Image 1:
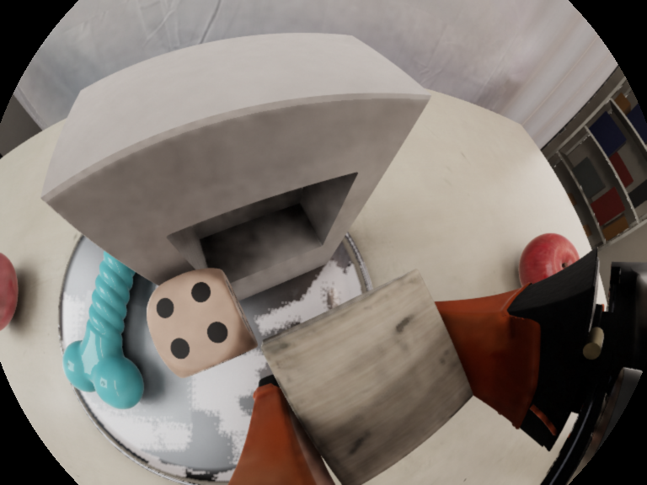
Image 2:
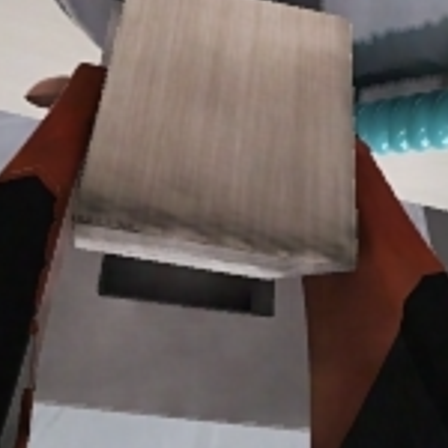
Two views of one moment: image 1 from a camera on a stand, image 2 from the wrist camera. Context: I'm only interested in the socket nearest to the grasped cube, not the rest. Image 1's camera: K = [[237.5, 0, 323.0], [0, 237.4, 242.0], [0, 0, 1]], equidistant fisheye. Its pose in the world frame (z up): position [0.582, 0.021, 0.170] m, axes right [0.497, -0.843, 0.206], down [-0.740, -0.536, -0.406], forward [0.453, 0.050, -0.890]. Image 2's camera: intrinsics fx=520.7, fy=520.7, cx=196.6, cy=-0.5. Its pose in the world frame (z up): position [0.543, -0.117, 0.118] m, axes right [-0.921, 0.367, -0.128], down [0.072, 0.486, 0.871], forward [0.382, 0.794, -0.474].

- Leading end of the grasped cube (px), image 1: (326, 313)
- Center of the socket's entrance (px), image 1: (269, 242)
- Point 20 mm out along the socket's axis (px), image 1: (295, 298)
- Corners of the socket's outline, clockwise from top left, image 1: (165, 236), (358, 171), (322, 245), (215, 289)
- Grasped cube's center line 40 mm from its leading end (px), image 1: (374, 408)
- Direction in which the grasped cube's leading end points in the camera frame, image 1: [-0.43, -0.87, 0.24]
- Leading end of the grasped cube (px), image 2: (187, 161)
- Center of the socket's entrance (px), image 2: (197, 209)
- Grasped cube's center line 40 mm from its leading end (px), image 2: (223, 116)
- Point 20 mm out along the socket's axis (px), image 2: (210, 202)
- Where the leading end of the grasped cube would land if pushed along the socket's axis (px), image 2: (173, 177)
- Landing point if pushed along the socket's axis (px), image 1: (291, 243)
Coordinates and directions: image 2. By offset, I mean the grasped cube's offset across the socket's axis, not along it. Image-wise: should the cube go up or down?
Down
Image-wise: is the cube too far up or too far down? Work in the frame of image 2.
Too far up
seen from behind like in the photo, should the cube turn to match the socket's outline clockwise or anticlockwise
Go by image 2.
anticlockwise
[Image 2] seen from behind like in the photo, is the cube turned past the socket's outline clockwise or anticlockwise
clockwise
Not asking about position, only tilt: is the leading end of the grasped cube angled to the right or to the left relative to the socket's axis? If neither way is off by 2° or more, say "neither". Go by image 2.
neither
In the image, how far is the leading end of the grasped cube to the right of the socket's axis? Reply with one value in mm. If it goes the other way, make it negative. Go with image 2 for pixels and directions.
-7.6
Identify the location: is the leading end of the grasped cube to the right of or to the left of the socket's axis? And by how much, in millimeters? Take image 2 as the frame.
Left, 7.6 mm
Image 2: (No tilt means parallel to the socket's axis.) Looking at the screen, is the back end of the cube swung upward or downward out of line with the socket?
upward
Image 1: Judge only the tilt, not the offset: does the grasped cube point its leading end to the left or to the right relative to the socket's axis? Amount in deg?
Right, 1°
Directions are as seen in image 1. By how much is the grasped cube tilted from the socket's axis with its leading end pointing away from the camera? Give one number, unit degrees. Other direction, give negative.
-3
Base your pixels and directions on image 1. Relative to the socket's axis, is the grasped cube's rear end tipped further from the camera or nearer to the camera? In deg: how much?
Further, 3°
